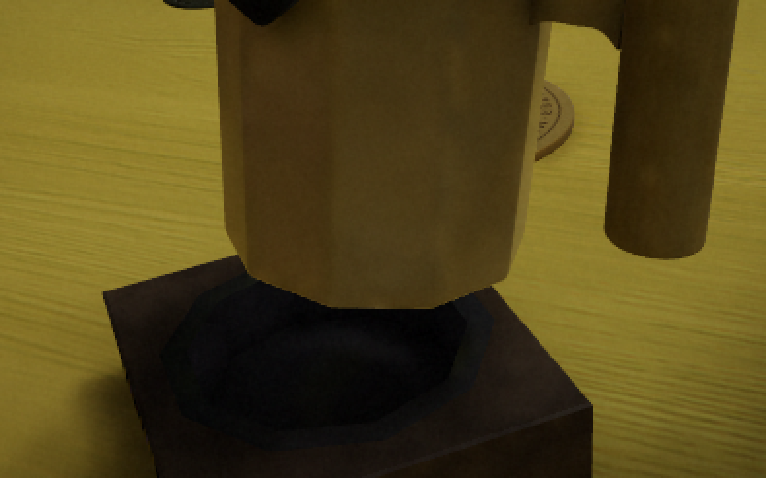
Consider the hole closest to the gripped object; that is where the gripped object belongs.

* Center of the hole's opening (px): [326, 337]
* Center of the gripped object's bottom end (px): [374, 237]
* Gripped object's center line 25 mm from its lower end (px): [378, 152]
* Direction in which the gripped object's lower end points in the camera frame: [-0.03, 0.85, 0.52]
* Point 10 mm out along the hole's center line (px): [321, 309]
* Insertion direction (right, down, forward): [0.11, 0.81, 0.58]
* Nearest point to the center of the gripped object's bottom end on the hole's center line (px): [310, 237]
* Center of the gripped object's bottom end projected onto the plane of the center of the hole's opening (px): [386, 337]

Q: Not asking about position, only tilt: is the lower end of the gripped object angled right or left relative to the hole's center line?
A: Left

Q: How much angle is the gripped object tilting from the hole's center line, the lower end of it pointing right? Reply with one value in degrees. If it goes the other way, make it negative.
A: -8

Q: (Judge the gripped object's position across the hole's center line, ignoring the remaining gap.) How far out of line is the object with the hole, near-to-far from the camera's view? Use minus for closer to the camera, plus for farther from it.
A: -4 mm

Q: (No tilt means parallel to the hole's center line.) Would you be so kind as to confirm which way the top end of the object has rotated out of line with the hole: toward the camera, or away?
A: Away

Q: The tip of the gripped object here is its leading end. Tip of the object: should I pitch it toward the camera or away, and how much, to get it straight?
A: Away, 4°
